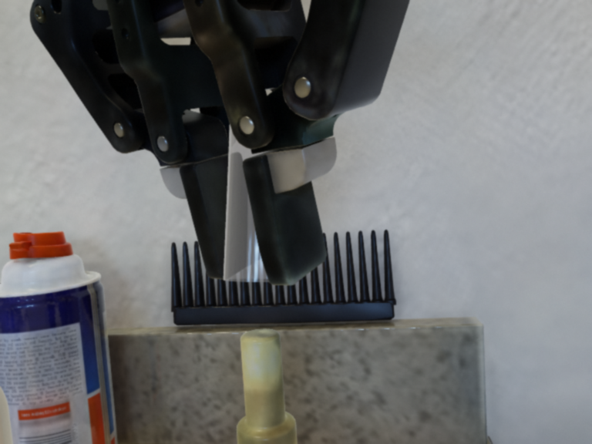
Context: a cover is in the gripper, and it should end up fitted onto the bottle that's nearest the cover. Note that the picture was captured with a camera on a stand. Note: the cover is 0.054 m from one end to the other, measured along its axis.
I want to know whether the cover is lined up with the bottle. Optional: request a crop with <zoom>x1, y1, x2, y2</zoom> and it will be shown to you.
<zoom>150, 220, 300, 370</zoom>
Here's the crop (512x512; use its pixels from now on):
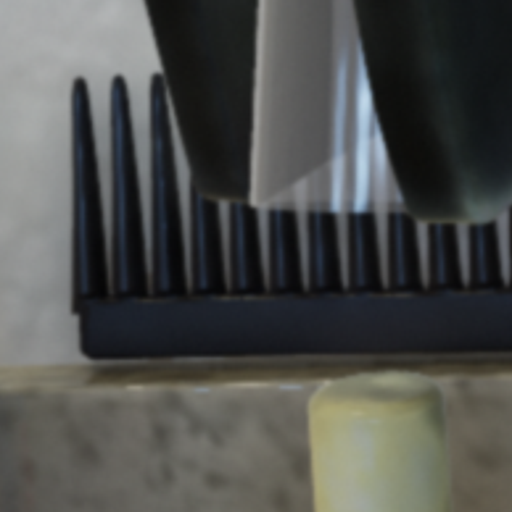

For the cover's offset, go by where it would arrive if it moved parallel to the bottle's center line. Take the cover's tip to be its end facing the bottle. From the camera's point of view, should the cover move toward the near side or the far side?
Toward the near side.

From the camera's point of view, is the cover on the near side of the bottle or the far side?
The far side.

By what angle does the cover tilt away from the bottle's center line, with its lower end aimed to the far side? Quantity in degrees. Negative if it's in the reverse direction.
-8.4

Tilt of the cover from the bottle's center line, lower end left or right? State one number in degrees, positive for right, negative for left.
-5.0

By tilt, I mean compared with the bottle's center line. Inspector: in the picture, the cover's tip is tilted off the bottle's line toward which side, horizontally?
Left
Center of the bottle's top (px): (375, 388)
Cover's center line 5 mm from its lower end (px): (371, 150)
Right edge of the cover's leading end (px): (489, 207)
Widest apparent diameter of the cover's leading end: 240 px
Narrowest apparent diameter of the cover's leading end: 12 px
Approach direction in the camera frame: [0.06, 1.00, 0.08]
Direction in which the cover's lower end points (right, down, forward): [-0.01, 1.00, -0.08]
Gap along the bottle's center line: 15.9 mm
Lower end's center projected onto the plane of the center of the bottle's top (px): (382, 379)
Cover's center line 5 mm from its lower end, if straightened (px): (366, 151)
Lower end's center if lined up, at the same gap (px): (363, 212)
